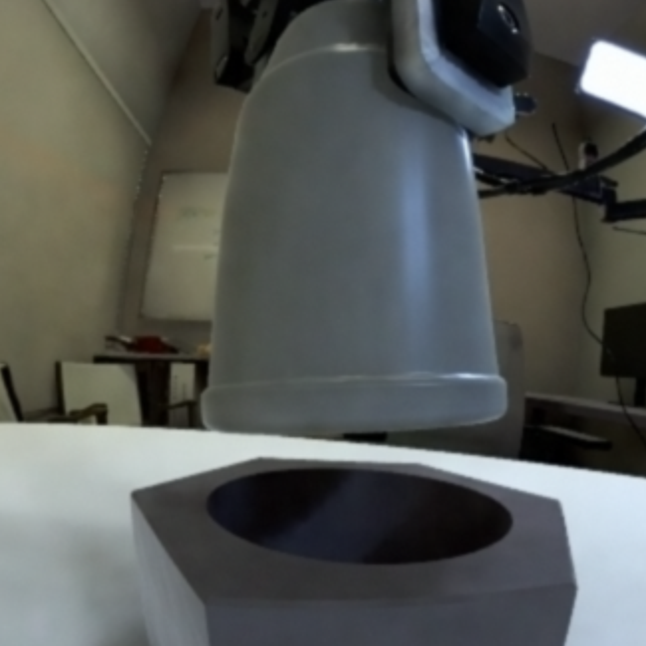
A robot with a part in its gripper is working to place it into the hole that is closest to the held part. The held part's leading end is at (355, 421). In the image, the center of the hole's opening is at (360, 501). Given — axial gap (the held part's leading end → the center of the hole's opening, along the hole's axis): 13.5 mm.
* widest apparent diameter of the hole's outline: 306 px
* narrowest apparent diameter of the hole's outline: 94 px
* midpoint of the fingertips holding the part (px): (360, 167)
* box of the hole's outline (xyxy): [206, 468, 512, 564]
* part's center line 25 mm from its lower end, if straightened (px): (369, 257)
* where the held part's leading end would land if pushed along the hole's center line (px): (350, 508)

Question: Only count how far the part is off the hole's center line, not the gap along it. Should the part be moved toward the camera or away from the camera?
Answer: away from the camera

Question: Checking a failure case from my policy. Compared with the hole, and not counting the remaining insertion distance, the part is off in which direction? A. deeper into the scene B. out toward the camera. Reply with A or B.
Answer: B

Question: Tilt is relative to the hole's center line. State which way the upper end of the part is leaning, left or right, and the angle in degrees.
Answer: Left, 6 degrees

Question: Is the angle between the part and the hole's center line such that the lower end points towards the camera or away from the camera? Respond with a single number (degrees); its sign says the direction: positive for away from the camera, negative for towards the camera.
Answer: -3

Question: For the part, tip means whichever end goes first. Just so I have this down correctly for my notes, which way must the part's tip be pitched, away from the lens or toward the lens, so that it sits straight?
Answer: Away
